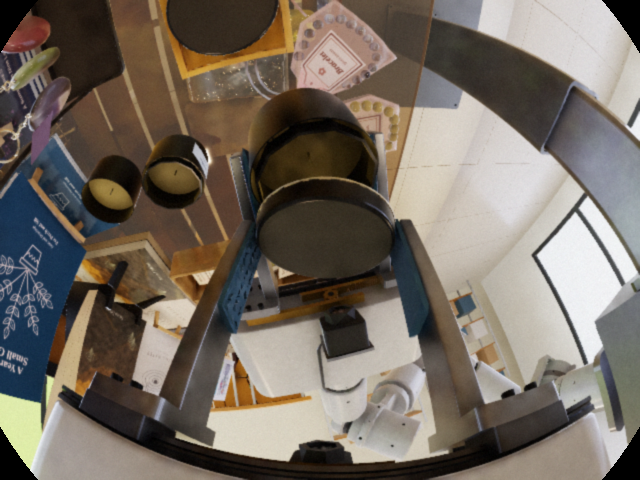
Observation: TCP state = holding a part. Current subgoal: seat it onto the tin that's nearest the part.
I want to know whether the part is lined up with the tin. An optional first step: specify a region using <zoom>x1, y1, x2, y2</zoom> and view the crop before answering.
<zoom>190, 70, 450, 330</zoom>
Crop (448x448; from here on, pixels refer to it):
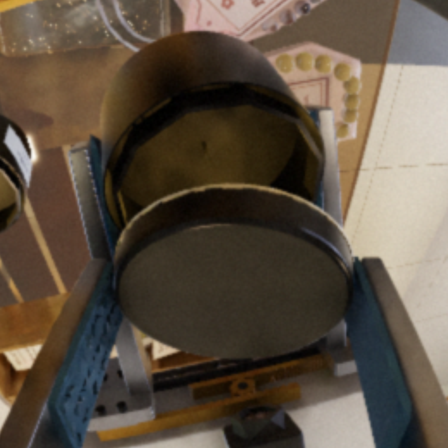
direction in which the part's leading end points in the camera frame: [0.03, -0.81, 0.58]
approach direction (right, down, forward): [-0.23, -0.78, 0.58]
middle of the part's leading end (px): (234, 275)

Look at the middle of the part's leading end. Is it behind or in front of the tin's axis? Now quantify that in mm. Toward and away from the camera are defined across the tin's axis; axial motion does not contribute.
16.9 mm behind

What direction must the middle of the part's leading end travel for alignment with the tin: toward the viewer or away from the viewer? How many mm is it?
16.9 mm toward
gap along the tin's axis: 13.9 mm
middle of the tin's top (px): (221, 196)
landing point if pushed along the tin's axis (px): (222, 240)

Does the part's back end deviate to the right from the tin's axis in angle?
no

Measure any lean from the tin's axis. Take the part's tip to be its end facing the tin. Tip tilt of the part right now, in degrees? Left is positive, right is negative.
-15°
